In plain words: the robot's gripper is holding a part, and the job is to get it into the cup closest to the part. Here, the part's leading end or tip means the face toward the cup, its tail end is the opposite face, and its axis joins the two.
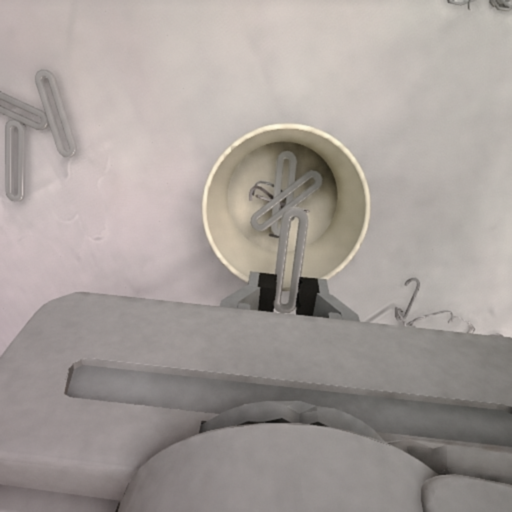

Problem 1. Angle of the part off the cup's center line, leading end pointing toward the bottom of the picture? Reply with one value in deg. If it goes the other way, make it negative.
-1
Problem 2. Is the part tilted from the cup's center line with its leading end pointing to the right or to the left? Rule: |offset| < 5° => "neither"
neither
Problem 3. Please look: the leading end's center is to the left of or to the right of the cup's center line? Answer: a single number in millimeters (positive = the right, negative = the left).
+2.3
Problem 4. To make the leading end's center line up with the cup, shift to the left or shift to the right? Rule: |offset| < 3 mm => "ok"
ok
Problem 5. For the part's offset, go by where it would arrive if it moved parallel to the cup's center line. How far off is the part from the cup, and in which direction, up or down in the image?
24.0 mm down
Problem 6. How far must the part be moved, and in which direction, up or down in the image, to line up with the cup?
24.0 mm up
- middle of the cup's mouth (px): x=285, y=212
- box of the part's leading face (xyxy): [270, 206, 309, 312]
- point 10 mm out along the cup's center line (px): x=285, y=215
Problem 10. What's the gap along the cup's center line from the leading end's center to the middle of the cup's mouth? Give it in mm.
Can't tell exactly when looking along the axis: about 9 to 31 mm. A look from the side would help.
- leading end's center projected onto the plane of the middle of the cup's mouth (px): x=288, y=253
